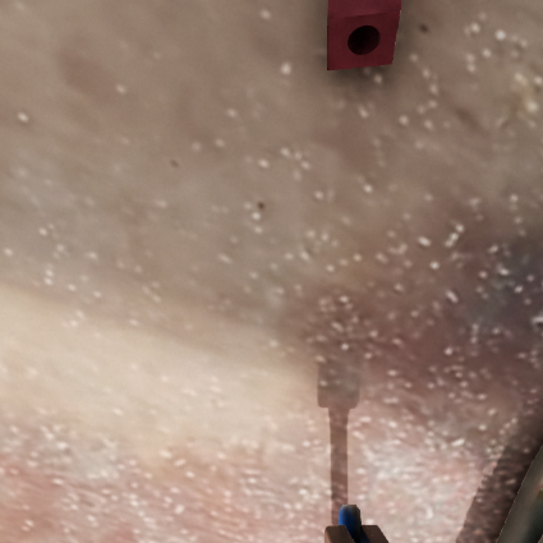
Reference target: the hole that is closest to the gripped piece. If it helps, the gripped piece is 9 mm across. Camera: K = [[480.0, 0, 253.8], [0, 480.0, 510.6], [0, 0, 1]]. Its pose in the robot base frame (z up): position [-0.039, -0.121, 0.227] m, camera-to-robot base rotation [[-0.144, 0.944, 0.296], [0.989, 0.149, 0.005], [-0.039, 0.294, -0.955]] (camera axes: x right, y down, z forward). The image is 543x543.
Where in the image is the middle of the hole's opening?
[363, 40]
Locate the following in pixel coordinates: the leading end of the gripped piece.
[349, 504]
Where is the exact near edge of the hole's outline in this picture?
[364, 25]
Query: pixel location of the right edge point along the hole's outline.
[380, 38]
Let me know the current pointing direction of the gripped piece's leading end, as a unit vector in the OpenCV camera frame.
[-0.02, -1.00, 0.06]
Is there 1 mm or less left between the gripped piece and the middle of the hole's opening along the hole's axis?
no
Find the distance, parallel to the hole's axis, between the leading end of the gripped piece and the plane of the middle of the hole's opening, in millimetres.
156.1 mm
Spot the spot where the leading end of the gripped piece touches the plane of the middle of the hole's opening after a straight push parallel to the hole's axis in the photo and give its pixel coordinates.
[363, 40]
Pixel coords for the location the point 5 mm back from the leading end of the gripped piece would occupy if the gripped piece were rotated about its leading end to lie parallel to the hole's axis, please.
[348, 518]
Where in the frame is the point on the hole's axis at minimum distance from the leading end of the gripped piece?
[349, 504]
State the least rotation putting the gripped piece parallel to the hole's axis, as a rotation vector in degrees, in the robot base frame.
[0, 6, -2]
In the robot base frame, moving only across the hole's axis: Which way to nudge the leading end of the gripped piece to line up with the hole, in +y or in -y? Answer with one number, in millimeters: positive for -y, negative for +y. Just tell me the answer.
-0.1
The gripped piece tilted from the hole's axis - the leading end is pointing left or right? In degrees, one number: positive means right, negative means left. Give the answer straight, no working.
-3
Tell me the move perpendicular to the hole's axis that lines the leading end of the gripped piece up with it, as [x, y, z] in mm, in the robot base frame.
[0.0, 0.1, 0.0]
